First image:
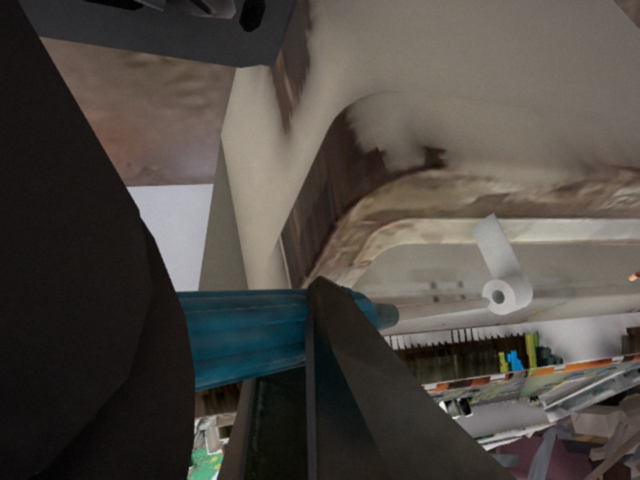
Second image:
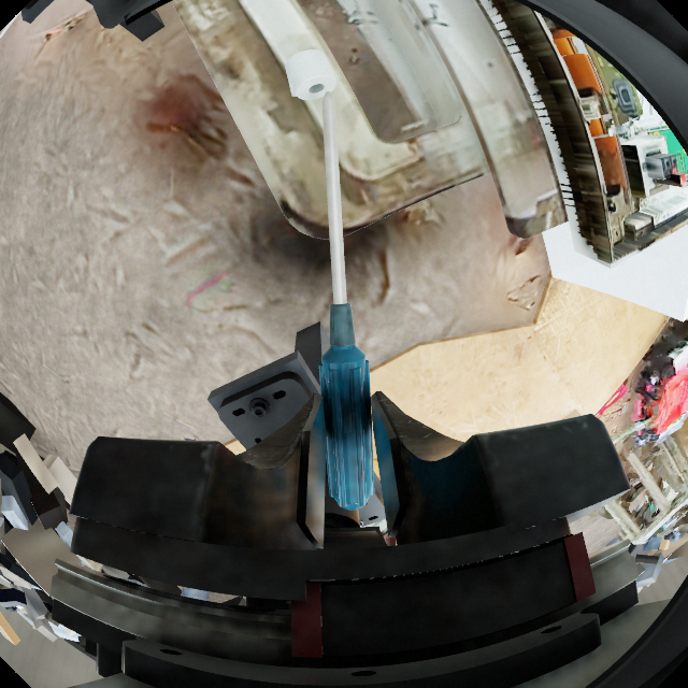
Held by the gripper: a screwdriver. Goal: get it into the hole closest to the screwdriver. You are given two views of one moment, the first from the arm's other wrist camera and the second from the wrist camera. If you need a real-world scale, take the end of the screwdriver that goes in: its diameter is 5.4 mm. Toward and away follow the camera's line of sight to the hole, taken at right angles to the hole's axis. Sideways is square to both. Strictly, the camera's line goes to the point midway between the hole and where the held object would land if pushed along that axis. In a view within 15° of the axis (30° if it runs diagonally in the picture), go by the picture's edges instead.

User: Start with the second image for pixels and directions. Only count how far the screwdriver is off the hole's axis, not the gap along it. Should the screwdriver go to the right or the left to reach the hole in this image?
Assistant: The left
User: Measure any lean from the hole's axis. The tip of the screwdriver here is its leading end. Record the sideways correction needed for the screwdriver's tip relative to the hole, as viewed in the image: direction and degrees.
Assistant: Left, 16°
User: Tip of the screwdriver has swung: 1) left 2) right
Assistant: 2
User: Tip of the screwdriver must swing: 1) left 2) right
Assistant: 1
